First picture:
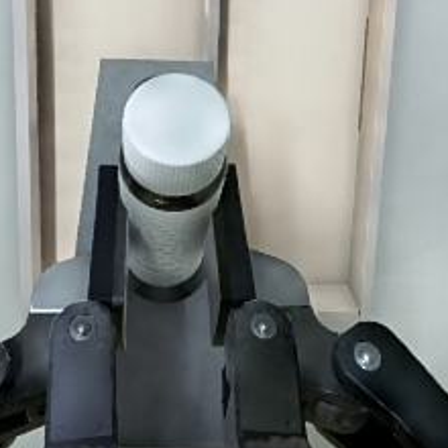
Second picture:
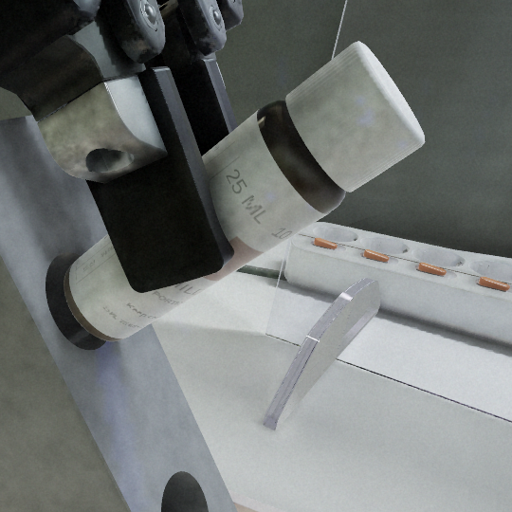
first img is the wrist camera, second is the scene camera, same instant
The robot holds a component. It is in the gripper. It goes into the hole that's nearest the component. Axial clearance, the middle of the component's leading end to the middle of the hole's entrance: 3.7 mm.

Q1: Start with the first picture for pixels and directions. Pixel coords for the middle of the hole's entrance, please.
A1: (164, 261)
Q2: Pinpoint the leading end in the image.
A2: (163, 248)
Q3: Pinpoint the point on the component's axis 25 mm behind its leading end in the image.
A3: (166, 217)
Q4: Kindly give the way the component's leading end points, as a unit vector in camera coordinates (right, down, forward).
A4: [-0.07, 0.57, 0.82]
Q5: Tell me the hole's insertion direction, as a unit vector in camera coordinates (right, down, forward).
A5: [-0.06, 0.74, 0.67]
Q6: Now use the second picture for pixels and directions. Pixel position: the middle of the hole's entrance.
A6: (81, 300)
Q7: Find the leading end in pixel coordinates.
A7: (96, 303)
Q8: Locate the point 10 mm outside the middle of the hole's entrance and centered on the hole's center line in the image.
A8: (110, 290)
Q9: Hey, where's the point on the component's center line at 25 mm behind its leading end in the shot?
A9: (165, 253)
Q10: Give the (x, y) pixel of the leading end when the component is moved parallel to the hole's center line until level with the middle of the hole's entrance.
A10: (85, 307)
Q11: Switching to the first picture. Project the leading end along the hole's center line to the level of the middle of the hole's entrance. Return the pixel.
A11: (163, 255)
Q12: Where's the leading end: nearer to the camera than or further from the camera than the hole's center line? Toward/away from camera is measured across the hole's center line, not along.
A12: Further
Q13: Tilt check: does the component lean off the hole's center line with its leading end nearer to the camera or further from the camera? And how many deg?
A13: 13 degrees further
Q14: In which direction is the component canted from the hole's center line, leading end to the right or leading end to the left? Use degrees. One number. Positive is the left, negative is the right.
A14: 1
